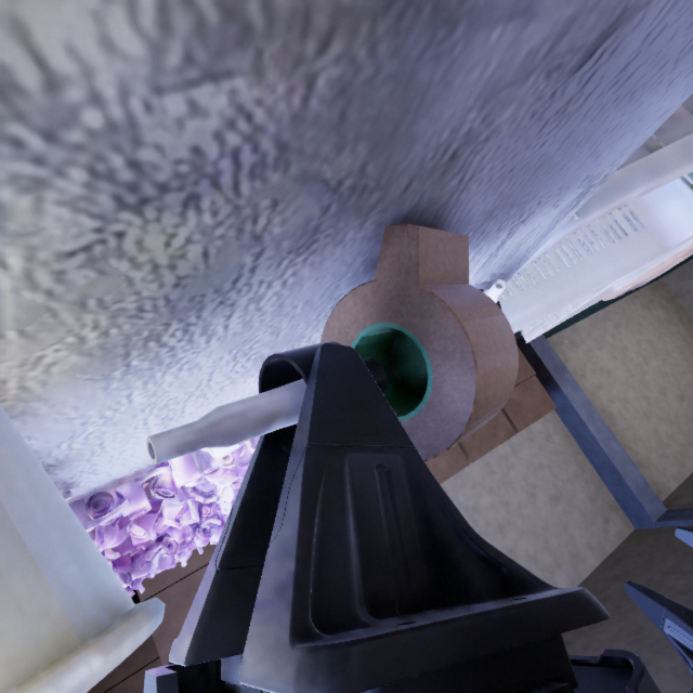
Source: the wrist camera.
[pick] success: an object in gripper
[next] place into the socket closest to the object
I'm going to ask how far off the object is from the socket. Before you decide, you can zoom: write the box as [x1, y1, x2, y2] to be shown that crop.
[80, 150, 510, 580]
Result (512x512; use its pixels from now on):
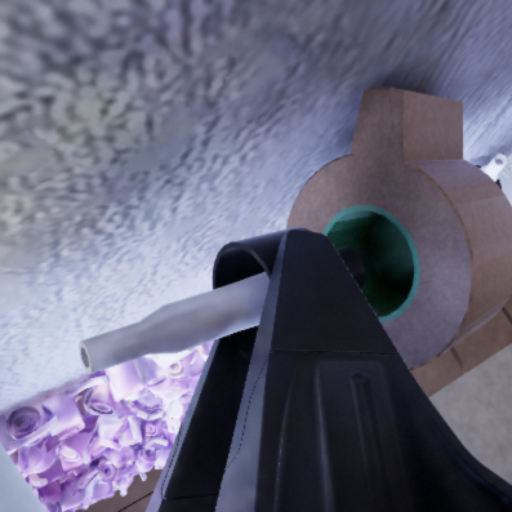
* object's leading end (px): (348, 269)
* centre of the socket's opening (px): (365, 264)
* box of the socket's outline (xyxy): [322, 210, 413, 317]
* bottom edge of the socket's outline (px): (381, 317)
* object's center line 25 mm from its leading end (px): (278, 292)
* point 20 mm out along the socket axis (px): (324, 277)
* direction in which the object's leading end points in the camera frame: [0.74, -0.19, 0.64]
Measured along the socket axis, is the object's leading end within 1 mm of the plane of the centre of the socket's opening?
no
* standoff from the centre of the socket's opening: 8.9 mm
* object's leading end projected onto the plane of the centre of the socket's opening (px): (365, 264)
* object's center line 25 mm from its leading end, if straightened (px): (290, 287)
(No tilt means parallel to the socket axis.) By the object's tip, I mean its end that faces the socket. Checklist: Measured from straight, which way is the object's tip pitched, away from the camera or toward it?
The tip is pitched 11° toward the camera.
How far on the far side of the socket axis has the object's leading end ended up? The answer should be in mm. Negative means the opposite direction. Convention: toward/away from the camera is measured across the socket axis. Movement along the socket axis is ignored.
-0.1
